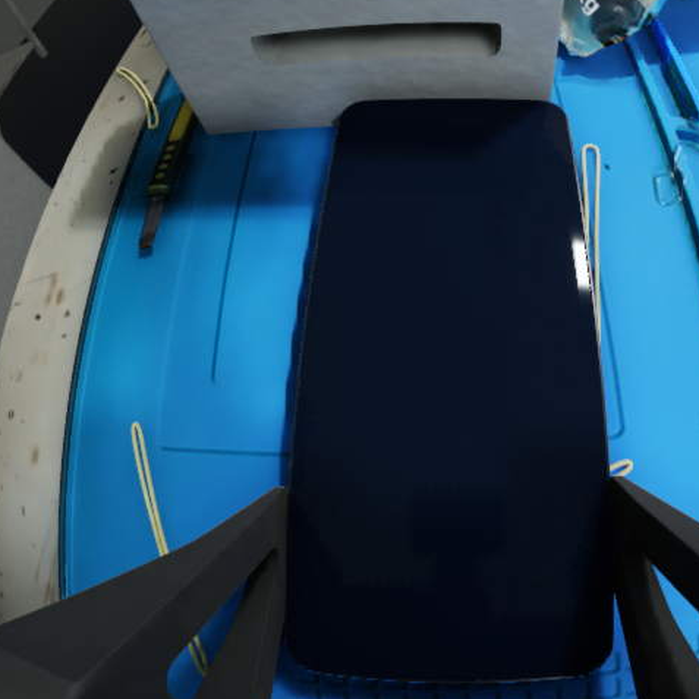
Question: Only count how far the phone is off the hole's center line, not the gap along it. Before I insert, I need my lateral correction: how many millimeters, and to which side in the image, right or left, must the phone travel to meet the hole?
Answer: 29.6 mm, left
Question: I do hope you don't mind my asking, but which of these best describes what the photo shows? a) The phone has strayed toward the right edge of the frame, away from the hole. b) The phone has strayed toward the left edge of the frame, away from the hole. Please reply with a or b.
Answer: a
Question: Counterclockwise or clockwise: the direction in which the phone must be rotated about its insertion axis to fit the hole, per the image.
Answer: counterclockwise
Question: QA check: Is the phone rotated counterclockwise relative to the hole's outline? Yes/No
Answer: No
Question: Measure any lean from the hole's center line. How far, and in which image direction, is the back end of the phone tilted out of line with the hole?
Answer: 3° to the right
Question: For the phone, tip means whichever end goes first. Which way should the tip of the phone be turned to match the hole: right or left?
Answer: Right
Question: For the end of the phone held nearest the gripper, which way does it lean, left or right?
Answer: right
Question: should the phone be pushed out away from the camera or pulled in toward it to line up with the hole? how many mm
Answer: pulled in toward the camera, 19.6 mm
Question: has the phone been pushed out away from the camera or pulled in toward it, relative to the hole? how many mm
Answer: pushed out away from the camera, 19.6 mm
